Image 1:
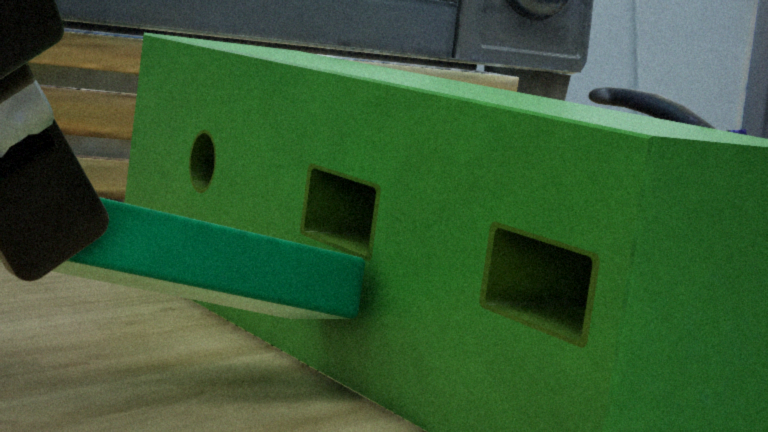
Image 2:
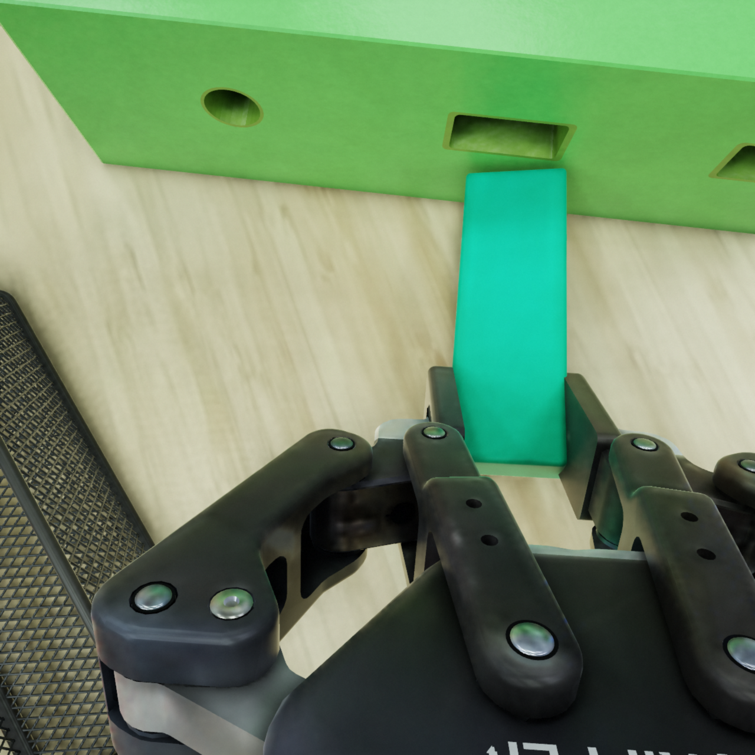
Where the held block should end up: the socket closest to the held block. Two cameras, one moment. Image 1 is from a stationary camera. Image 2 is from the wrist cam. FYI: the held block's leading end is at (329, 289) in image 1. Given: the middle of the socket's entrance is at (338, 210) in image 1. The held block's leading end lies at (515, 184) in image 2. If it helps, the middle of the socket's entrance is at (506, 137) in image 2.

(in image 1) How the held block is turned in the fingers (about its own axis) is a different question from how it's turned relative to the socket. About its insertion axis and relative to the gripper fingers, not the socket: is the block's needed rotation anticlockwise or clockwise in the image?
clockwise

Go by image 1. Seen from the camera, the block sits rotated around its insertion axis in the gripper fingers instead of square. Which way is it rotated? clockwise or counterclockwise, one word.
counterclockwise

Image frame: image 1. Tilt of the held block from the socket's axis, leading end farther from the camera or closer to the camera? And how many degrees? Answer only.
2° farther

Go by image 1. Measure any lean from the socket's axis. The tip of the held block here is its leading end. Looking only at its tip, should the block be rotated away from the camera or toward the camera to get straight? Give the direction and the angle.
Toward the camera, 2°

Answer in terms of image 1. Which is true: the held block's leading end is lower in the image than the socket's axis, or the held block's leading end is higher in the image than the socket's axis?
Lower

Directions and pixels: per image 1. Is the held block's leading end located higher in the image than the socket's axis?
No

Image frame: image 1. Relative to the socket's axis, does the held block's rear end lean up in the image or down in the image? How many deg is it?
9° up

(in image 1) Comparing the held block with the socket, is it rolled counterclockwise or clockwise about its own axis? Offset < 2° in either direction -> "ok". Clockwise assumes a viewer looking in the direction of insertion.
Counterclockwise

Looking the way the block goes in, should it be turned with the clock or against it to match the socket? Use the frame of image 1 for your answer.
With it

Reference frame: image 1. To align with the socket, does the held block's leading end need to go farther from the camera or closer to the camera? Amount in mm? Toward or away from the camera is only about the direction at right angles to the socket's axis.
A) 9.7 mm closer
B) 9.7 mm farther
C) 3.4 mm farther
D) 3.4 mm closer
C

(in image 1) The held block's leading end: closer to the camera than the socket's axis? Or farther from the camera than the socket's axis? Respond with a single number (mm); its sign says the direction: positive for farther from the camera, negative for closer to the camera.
-3.4
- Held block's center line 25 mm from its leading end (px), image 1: (235, 269)
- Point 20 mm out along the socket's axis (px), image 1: (263, 206)
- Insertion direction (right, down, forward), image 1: [0.85, 0.05, 0.53]
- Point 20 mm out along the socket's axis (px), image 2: (502, 201)
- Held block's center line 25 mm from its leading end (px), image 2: (513, 252)
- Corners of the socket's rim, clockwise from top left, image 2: (455, 114), (570, 126), (554, 159), (448, 147)
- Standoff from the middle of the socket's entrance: 3.6 mm
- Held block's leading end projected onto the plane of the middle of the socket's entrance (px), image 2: (516, 173)
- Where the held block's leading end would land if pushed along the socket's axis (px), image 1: (342, 290)
